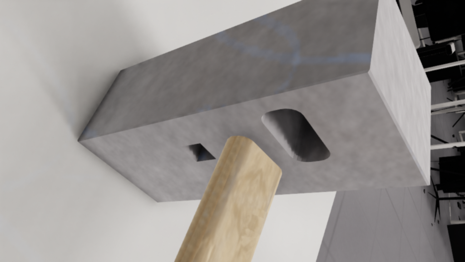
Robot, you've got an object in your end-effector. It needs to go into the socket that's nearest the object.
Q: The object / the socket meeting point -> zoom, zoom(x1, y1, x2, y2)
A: zoom(130, 32, 360, 262)
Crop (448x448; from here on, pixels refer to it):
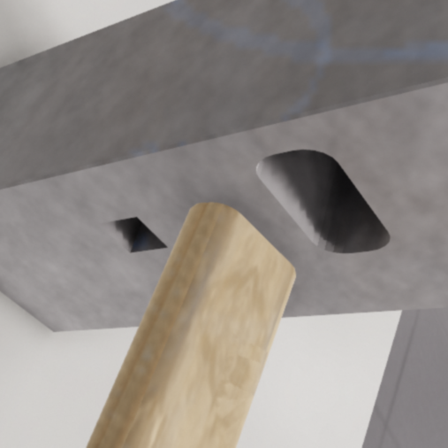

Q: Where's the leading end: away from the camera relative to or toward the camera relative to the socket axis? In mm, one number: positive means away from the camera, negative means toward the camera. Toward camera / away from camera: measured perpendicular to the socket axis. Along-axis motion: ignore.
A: +1.0

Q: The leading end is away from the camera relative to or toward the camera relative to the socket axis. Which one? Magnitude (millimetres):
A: away, 1.0 mm

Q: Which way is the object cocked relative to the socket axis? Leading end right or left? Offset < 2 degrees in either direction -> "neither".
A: right

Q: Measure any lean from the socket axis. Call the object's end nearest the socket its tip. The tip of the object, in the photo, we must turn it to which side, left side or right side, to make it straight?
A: left

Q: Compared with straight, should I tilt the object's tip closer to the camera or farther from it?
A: Farther from the camera.

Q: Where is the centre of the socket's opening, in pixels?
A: (324, 205)

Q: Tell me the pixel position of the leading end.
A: (246, 238)

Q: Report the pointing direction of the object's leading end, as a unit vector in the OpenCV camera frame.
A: [0.36, -0.82, 0.44]

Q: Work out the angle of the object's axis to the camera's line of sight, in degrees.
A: 66 degrees

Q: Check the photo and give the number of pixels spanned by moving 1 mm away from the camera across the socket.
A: 3.3

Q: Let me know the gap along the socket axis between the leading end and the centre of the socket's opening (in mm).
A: 10.5 mm

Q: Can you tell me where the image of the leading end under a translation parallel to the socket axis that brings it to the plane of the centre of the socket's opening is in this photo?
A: (260, 191)

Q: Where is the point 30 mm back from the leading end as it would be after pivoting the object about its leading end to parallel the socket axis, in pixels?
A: (198, 398)

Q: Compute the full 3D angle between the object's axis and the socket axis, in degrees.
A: 9 degrees
